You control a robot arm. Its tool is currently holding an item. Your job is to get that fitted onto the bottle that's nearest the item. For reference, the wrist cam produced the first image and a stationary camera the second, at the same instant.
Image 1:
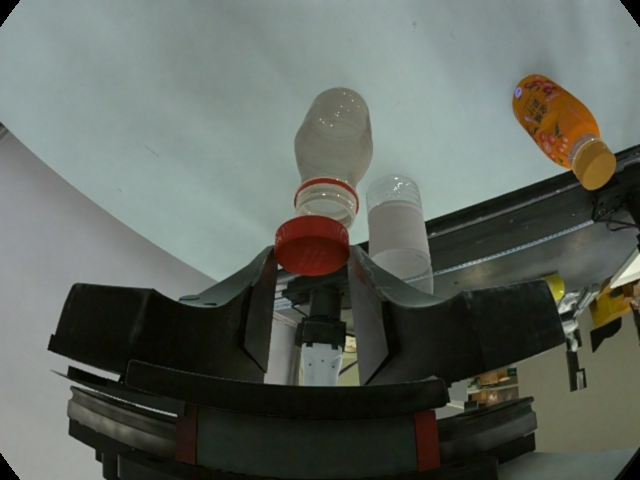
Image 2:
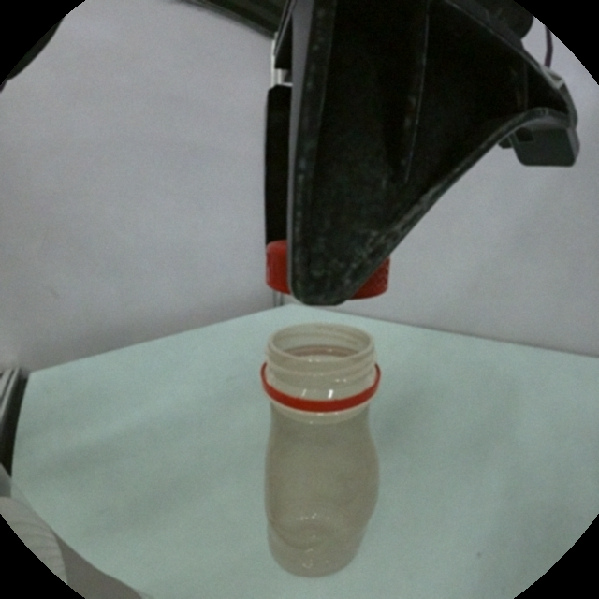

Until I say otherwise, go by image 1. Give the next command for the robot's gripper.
Tilt the item's tail end 7.0° to the left, pivoting on its leading end. Move the item 5.7 mm to the right and 3.1 mm away from the viewer. Then push it straight on.
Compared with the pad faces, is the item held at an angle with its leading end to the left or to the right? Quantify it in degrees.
left, 0.5°
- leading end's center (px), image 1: (312, 239)
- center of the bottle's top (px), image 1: (324, 219)
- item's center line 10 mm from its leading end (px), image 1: (312, 255)
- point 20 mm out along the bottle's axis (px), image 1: (321, 247)
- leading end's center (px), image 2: (327, 280)
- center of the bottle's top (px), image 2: (321, 337)
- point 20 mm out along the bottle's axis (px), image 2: (321, 275)
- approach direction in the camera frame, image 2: [0.01, 0.98, 0.21]
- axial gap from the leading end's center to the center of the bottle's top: 17.5 mm
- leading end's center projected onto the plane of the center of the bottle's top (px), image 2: (326, 331)
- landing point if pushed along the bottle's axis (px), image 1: (315, 215)
